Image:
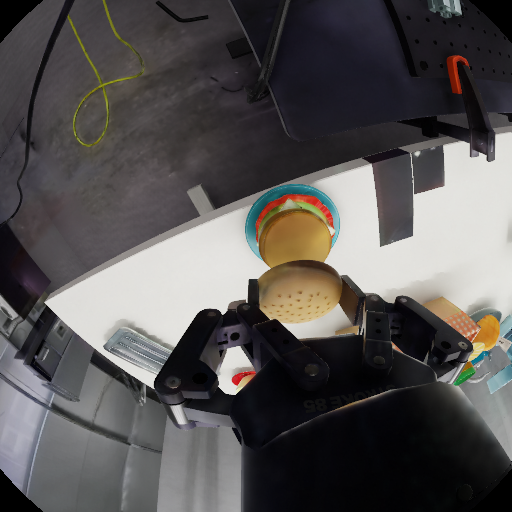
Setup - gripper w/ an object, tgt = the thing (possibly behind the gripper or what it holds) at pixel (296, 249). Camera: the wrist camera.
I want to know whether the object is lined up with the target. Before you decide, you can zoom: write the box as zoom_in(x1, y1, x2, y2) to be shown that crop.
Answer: zoom_in(200, 170, 390, 360)
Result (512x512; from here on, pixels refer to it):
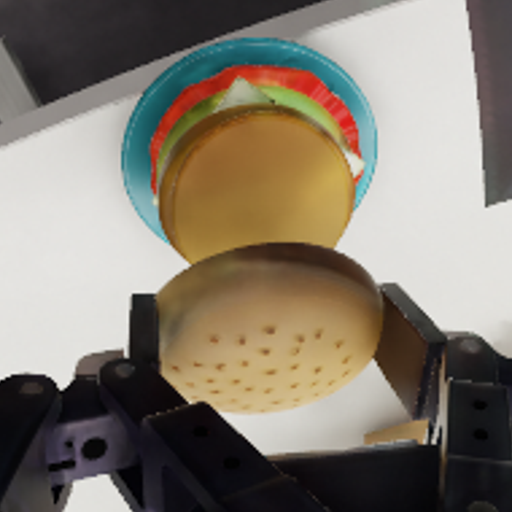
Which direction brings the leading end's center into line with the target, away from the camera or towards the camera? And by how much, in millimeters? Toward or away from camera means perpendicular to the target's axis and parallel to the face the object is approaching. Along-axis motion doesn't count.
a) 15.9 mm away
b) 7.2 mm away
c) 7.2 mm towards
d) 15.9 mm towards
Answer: c
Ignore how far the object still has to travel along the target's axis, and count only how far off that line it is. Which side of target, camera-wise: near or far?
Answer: Far.
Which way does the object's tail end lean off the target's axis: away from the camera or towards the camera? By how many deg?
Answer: 10 deg away
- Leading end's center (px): x=262, y=319
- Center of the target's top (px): x=260, y=214
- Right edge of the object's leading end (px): x=378, y=296
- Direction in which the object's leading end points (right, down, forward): [-0.02, -0.73, 0.69]
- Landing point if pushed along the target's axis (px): x=245, y=236
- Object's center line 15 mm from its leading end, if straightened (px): x=270, y=358
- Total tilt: 10 deg
